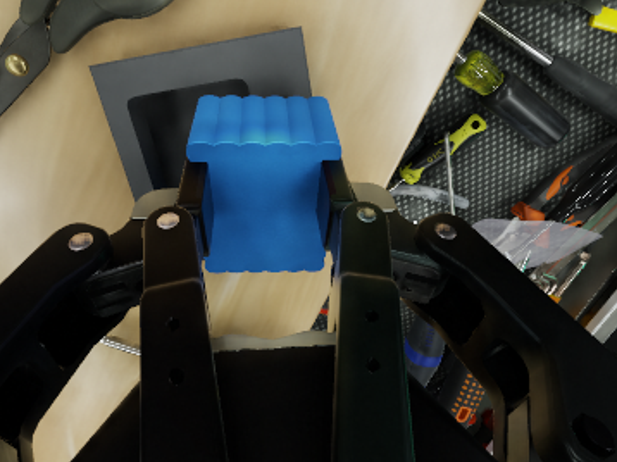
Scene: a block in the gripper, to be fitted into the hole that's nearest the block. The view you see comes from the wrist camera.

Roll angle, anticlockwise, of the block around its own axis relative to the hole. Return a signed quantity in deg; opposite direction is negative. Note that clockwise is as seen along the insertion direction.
-10.9
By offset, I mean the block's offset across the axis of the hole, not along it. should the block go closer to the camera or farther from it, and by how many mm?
farther from the camera, 11.0 mm
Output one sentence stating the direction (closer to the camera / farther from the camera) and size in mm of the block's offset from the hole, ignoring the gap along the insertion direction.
The block is 11.0 mm closer to the camera.
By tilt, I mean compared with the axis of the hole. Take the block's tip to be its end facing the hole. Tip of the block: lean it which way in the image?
Right
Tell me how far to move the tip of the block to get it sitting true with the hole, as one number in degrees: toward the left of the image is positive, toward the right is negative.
-7.6°
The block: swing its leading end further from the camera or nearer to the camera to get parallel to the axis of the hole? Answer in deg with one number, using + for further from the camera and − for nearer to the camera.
+19.5
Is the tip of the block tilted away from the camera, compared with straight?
No
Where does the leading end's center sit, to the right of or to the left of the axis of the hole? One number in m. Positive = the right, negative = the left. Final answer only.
+0.0232
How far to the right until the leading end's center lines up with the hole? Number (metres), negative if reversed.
-0.0232
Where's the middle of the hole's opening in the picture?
(206, 165)
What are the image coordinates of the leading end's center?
(264, 166)
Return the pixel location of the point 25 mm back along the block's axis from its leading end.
(266, 211)
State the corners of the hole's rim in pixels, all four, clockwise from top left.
(124, 98), (247, 75), (277, 224), (170, 242)
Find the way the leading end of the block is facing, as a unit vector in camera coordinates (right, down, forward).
[-0.07, -0.66, 0.75]
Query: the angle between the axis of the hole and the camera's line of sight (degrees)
19.9 deg
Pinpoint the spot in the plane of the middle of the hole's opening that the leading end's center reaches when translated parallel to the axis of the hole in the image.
(265, 156)
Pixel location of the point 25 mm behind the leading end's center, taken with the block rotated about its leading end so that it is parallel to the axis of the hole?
(264, 188)
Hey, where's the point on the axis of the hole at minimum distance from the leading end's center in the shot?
(201, 175)
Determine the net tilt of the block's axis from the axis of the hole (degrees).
20.9 deg
